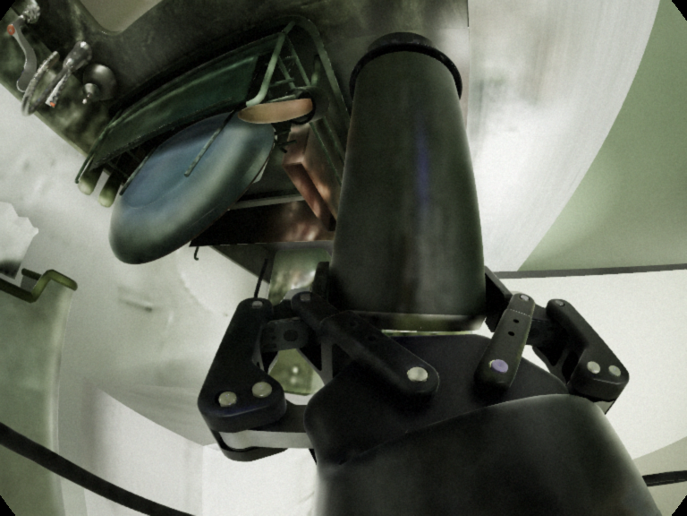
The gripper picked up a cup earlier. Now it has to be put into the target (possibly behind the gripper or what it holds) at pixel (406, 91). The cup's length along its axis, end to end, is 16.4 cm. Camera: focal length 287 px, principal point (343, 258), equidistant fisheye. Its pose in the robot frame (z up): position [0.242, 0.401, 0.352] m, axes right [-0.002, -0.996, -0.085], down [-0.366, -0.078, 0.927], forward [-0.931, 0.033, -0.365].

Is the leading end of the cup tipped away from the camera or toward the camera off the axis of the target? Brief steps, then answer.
Leading end at (405, 88)
50 mm back along its center line: (408, 144)
If it were straight, that would be at (409, 134)
The difference has a component of 10.5 px away from the camera
At about 1.14 px/mm, that's 10.5 / 1.14 = 9.2 mm
Its back end leans asin(9.2 / 50) = 11° that way, so its leading end points toward the camera
Answer: Toward

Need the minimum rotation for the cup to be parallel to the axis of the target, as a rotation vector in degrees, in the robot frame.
[-1, 11, 0]

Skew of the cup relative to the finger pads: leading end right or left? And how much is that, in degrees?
2° right

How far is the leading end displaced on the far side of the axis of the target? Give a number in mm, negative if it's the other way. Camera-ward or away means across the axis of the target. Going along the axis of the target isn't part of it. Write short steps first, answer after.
Leading end at (405, 88), target at (406, 91)
Gap along the axis ≈ 9.4 mm
Pushed straight in, it lands at (404, 81)
Its miss has a component of 9.5 px toward the camera
Scale that way ≈ 1.06 px/mm
Offset = 9.5 / 1.06 = 9.0 mm
Answer: -9.0

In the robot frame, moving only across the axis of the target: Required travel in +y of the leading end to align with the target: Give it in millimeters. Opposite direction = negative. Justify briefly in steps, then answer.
Move right ≈ 0.2 mm, along [0.23, -0.97, 0.00]
Move away from the camera ≈ 9.0 mm, along [-0.97, -0.23, 0.00]
y: 0.2 × -0.97 + 9.0 × -0.23 = -2.3 mm
Answer: -2.3
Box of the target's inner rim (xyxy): [351, 45, 459, 129]
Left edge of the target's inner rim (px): (352, 96)
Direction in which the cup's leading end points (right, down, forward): [0.07, -0.98, 0.19]
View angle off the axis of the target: 35°
